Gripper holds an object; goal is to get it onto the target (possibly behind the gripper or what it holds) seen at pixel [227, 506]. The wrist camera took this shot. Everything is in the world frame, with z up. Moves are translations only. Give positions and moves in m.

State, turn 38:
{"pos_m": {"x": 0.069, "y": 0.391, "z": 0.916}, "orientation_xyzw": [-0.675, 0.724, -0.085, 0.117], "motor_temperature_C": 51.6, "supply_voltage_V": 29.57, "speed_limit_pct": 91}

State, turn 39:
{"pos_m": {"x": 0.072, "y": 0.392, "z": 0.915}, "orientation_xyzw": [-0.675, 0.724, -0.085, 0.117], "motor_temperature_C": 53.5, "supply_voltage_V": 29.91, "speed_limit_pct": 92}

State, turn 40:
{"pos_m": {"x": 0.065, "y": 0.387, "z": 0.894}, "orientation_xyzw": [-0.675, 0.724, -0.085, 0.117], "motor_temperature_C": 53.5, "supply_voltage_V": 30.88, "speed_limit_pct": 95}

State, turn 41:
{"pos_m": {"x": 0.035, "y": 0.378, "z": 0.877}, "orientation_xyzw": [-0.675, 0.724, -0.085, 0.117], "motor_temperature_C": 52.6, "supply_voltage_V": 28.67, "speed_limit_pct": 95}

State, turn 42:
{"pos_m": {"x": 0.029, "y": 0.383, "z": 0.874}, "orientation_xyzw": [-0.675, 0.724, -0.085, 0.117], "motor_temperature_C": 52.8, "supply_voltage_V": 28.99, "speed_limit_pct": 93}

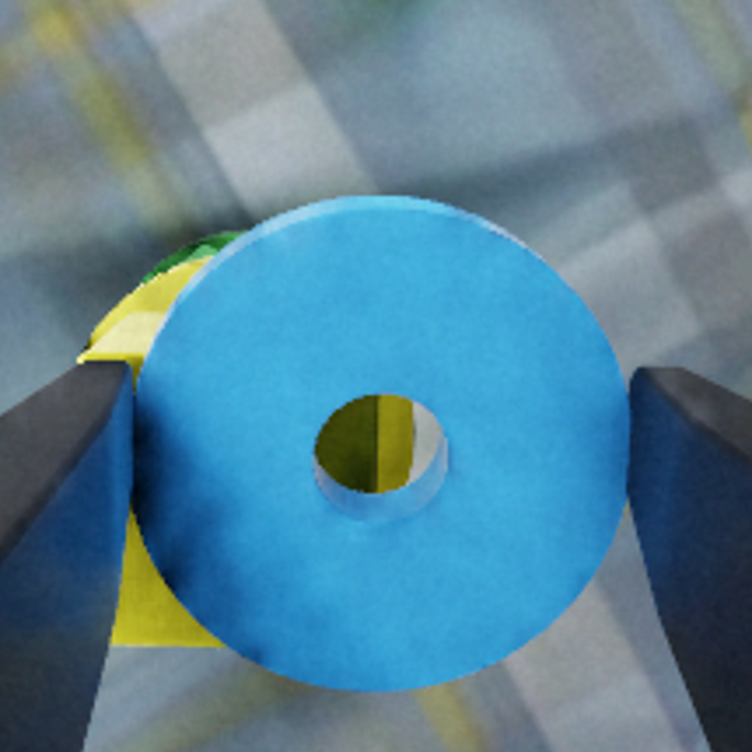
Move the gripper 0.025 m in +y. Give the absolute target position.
{"x": 0.029, "y": 0.408, "z": 0.874}
